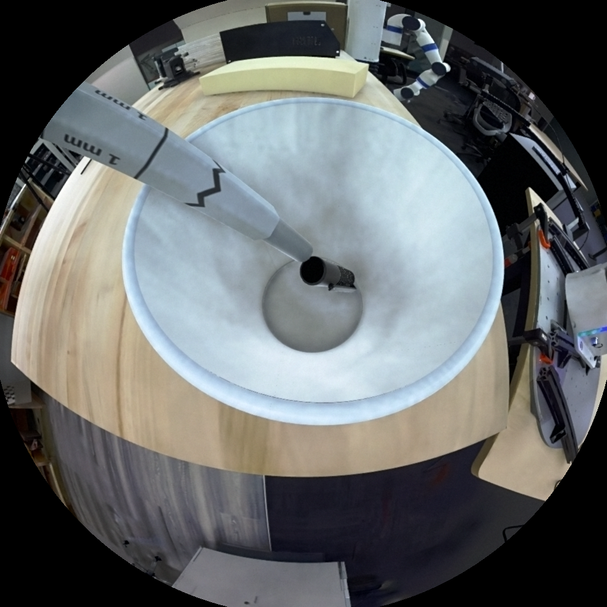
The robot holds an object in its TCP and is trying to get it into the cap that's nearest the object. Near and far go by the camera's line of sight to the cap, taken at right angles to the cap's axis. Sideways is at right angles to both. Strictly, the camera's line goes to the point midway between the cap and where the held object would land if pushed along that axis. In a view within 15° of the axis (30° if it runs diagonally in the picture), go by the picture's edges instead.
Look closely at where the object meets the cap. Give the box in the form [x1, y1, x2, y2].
[240, 210, 340, 310]
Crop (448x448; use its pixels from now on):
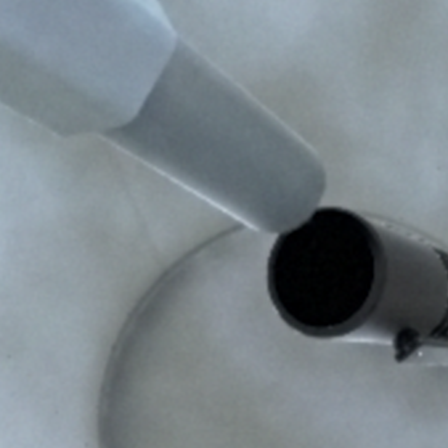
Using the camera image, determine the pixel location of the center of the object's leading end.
(279, 185)
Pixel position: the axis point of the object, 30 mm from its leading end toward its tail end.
(73, 40)
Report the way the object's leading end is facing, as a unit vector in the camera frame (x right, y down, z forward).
[0.43, 0.11, 0.90]
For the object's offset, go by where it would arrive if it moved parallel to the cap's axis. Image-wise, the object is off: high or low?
High
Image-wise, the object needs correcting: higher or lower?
Lower
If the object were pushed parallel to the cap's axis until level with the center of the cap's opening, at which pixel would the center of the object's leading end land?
(307, 196)
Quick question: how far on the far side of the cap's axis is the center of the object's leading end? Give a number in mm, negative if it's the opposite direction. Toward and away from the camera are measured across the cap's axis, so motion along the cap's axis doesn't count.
+4
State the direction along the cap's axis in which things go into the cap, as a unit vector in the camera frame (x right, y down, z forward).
[0.48, -0.03, 0.87]
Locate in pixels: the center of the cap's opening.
(322, 271)
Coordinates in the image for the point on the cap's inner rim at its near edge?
(371, 288)
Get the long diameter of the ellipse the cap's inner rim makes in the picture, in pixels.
112 px
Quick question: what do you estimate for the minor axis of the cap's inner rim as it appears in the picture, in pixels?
99 px
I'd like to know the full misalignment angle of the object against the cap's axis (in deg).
9°
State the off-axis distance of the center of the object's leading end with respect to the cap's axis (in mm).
7 mm
